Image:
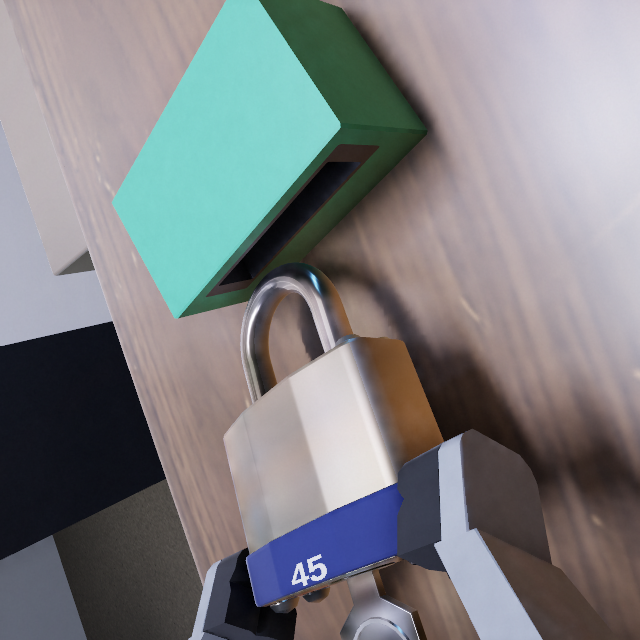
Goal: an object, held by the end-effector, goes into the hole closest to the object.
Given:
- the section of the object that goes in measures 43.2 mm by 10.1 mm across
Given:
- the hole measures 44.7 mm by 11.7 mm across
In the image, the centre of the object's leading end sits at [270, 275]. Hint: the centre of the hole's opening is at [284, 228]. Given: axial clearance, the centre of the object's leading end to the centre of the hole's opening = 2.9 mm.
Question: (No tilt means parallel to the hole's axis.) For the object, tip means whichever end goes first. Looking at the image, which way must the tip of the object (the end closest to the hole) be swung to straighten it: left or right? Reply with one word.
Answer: left

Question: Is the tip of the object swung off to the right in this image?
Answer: Yes.

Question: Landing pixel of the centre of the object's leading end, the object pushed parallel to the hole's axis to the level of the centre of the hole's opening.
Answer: [264, 265]

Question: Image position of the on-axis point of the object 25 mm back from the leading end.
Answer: [297, 363]

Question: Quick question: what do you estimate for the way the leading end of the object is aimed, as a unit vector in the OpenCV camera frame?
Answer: [-0.29, -0.86, 0.43]

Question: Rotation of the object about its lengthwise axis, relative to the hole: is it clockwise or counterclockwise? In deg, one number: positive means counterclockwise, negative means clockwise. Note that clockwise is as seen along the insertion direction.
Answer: -0.7

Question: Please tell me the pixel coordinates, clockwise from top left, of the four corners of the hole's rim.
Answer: [327, 161], [362, 161], [252, 278], [218, 286]

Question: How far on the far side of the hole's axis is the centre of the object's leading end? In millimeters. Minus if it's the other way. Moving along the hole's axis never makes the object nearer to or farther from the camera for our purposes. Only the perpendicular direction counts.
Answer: 15.2

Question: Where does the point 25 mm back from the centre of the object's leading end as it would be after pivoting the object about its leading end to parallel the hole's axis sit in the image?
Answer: [320, 360]

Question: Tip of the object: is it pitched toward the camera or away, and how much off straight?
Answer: Away, 14.3°
